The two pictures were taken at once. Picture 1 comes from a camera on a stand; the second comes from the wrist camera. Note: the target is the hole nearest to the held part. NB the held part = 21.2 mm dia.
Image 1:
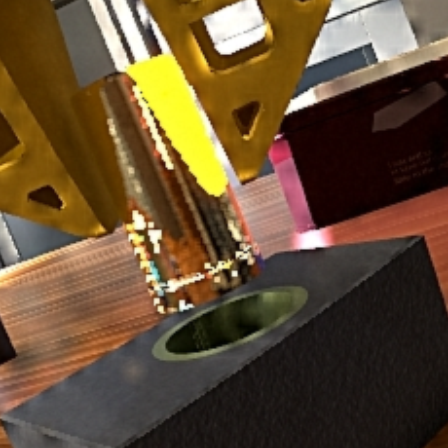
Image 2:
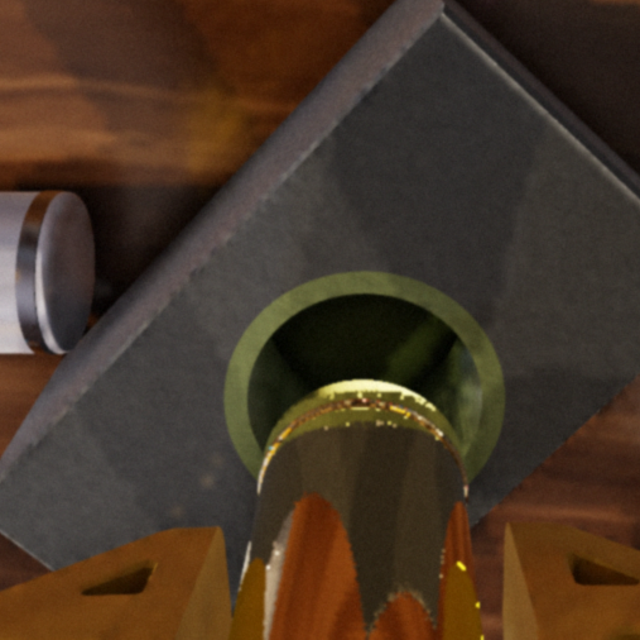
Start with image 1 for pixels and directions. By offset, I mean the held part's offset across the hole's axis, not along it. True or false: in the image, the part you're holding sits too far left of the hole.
True

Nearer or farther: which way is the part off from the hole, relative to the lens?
Nearer
